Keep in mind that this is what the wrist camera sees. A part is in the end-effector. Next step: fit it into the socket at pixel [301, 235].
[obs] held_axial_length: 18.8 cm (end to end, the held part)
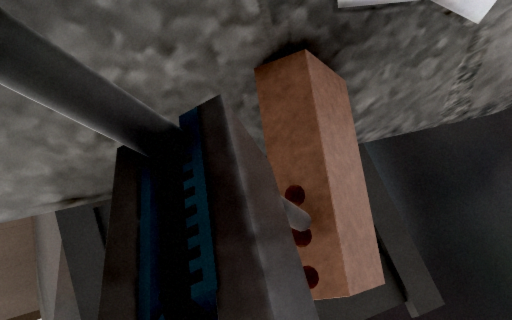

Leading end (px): [303, 222]
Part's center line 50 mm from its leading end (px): [260, 197]
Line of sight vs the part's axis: 16.2 degrees
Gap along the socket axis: 5 mm
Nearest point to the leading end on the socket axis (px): [295, 235]
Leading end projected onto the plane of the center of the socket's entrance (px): [308, 222]
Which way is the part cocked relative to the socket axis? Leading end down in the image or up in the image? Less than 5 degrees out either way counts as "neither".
Down
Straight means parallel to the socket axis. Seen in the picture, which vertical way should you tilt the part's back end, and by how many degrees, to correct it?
Down, 7.2°
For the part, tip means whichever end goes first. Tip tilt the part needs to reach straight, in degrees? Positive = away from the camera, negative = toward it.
-10.2°
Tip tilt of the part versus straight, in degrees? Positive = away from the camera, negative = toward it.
+10.2°
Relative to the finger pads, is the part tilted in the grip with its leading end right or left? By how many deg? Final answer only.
0.0 degrees
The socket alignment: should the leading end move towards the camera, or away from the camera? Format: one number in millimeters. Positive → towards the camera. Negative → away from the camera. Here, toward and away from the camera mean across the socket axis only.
-3
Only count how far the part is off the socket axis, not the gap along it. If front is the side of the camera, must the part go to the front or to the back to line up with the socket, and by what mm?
To the back, 3 mm.
